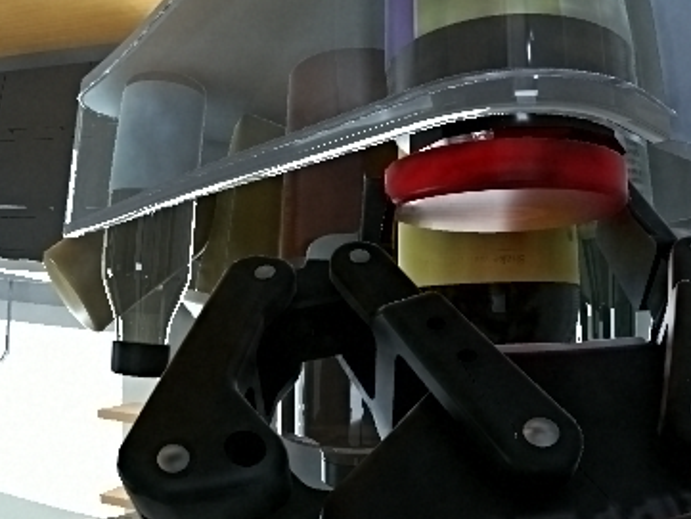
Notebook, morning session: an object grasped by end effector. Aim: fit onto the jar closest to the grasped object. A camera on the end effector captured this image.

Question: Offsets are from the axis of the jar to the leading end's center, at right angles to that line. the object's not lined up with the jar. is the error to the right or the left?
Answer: to the left
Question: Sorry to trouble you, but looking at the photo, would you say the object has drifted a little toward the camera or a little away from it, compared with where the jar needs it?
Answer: away
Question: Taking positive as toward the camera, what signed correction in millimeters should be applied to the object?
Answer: +3 mm
